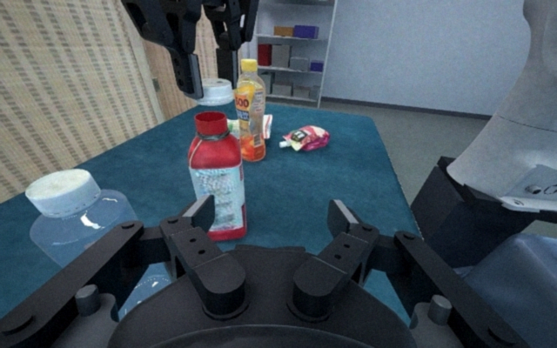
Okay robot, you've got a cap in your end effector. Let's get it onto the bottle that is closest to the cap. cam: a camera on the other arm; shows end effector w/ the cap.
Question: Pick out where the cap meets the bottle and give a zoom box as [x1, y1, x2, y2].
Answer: [160, 40, 260, 140]
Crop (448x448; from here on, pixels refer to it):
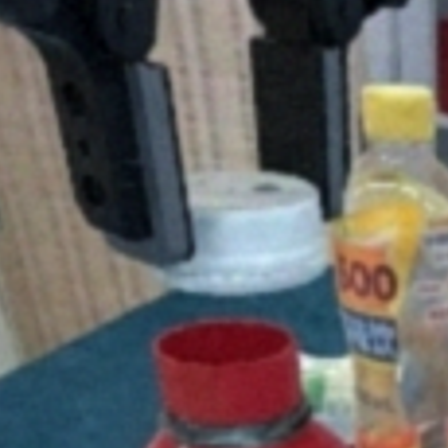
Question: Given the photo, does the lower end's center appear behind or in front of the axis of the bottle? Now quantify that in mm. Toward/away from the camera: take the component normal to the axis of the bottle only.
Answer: Can't tell exactly from this view: somewhere between 6.0 mm in front and 6.0 mm behind. I'd look again from closer, or from another side.
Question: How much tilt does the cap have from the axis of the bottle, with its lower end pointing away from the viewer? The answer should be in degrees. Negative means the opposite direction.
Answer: 1
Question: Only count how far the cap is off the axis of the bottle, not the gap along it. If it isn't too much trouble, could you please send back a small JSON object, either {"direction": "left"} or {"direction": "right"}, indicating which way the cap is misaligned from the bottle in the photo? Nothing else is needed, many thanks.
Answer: {"direction": "right"}
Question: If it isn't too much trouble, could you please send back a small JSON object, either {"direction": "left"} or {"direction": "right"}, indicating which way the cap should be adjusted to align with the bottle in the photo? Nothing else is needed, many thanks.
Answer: {"direction": "left"}
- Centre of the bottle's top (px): [225, 342]
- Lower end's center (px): [240, 267]
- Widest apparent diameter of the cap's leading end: 175 px
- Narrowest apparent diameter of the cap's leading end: 51 px
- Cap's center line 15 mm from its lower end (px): [230, 200]
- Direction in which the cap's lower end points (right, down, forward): [-0.04, 0.80, 0.60]
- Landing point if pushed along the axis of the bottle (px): [249, 340]
